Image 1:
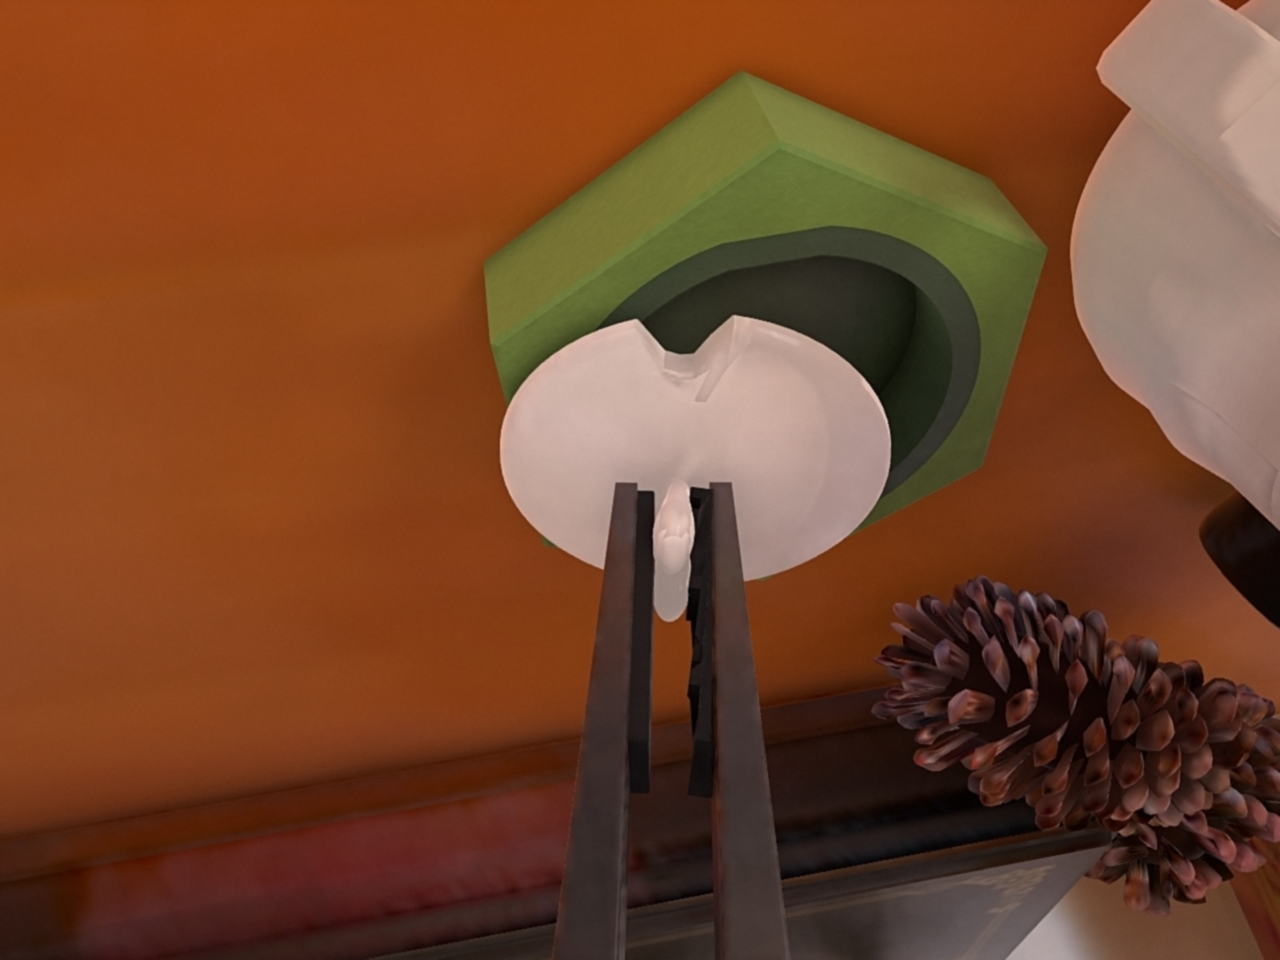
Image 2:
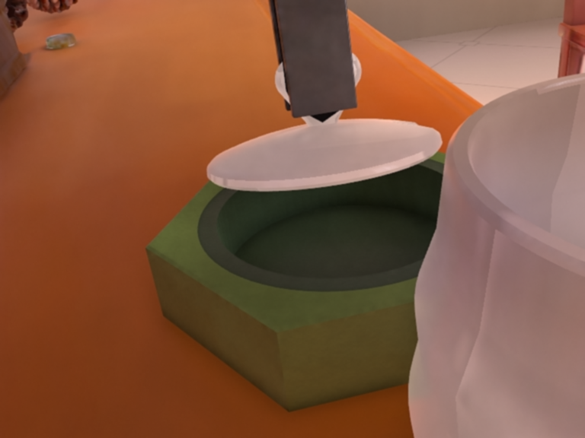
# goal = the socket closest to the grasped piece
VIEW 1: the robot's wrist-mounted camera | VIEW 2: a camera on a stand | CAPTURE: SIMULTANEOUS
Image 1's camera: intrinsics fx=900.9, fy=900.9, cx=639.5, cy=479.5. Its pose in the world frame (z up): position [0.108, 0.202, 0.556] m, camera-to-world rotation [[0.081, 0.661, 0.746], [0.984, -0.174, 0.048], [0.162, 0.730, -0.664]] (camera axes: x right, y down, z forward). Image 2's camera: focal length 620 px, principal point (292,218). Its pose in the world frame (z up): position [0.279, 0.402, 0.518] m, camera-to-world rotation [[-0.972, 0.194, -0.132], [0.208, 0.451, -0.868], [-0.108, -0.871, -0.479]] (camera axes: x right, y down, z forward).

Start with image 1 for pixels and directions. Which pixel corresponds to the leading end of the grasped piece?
(692,462)

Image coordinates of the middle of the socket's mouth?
(769,415)

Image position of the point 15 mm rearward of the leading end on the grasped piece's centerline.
(692,521)

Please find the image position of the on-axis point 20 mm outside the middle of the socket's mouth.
(796,487)

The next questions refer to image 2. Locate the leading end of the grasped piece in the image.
(323,158)

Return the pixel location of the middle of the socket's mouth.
(339,207)

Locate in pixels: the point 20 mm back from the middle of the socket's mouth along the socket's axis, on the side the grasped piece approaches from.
(335,146)

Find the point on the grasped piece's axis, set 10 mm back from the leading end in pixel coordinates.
(318,127)

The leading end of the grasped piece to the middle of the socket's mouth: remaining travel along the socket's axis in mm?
9 mm

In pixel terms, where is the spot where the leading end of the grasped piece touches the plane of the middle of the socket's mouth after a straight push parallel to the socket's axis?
(325,183)

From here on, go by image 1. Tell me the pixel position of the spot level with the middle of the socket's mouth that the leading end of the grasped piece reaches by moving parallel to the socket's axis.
(683,429)

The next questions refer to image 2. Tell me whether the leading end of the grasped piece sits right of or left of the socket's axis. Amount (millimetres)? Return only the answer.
4 mm left

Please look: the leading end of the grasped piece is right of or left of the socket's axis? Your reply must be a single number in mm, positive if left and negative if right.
4

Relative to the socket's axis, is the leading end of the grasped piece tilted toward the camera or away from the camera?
toward

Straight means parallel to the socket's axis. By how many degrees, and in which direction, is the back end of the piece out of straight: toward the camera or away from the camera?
11°, away from the camera

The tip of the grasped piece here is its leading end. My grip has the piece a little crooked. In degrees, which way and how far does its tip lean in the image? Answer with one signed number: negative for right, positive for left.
-3°

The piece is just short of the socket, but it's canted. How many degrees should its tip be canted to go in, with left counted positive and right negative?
+3°

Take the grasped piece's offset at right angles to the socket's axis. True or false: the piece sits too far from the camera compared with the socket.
True

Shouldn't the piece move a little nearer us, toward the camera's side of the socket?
Yes
